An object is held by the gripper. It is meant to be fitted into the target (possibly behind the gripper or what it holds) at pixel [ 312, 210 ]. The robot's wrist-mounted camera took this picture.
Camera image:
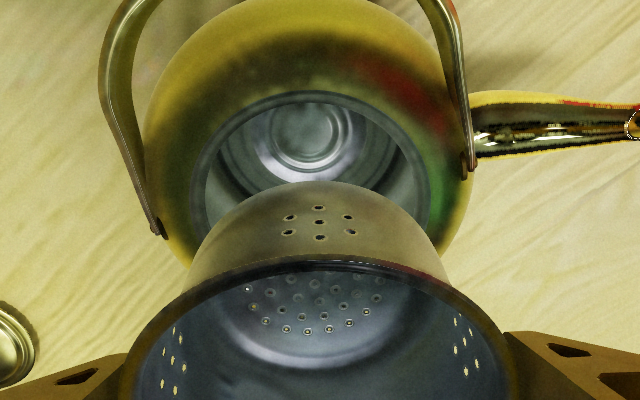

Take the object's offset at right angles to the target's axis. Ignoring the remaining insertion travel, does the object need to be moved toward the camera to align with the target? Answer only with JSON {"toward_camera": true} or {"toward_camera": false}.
{"toward_camera": true}
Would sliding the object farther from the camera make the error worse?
Yes
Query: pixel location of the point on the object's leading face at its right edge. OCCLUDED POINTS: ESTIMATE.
(425, 277)
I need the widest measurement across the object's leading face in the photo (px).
221 px
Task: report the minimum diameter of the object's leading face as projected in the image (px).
180 px
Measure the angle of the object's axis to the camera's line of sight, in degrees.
37 degrees
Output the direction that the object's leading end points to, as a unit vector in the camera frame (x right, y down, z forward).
[-0.04, -0.44, 0.90]
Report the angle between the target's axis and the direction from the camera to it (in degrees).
28 degrees
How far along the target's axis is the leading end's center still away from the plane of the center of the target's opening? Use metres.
0.0311 m
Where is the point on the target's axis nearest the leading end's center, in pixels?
(315, 264)
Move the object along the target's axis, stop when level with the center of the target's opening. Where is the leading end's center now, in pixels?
(313, 226)
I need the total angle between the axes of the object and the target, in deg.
0 degrees
